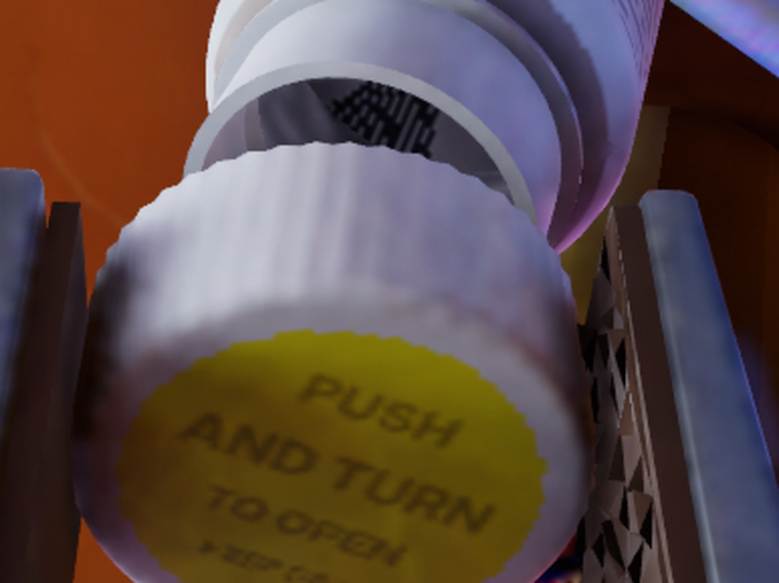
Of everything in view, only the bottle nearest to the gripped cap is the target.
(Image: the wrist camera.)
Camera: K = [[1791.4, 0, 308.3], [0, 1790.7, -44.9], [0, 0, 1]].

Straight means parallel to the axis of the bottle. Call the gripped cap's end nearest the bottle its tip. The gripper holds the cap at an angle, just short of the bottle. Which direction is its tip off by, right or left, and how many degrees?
Left, 16 degrees

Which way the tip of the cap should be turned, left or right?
It should be turned to the right.

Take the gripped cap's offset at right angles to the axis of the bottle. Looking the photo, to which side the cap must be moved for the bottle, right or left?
Left

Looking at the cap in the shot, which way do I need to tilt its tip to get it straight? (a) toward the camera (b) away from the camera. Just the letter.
b

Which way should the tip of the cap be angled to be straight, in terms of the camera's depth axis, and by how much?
Away from the camera, 3°
